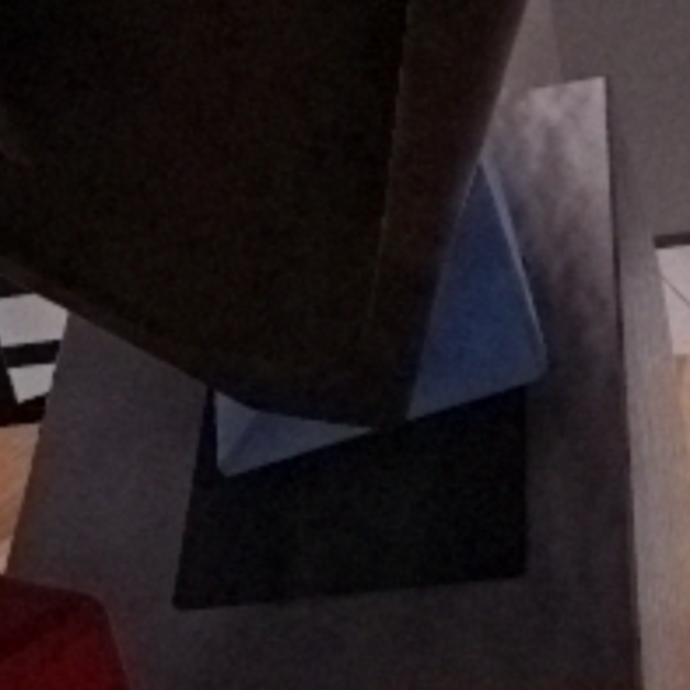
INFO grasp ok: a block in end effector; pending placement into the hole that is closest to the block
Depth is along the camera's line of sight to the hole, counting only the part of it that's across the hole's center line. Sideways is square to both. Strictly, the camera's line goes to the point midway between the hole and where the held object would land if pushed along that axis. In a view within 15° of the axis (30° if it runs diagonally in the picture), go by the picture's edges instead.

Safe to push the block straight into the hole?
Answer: Not yet. Tilt the block's rear end 2 degrees to the left and 2 degrees toward the viewer, pivoting on its leading end. Roll it 12 degrees clockwise, as seen from its rear end. Shift the block 7.0 mm to the left and 8.8 mm toward the viewer. Then guide it straight in.
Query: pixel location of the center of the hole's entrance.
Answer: (358, 423)
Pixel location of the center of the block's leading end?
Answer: (367, 293)
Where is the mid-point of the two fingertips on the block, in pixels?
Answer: (352, 261)
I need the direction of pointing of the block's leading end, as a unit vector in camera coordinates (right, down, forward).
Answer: [0.19, 0.58, 0.79]
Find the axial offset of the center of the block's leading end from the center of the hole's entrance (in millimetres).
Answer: 3.0
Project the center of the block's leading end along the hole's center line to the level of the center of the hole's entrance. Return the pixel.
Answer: (378, 311)
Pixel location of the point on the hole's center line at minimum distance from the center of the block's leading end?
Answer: (346, 407)
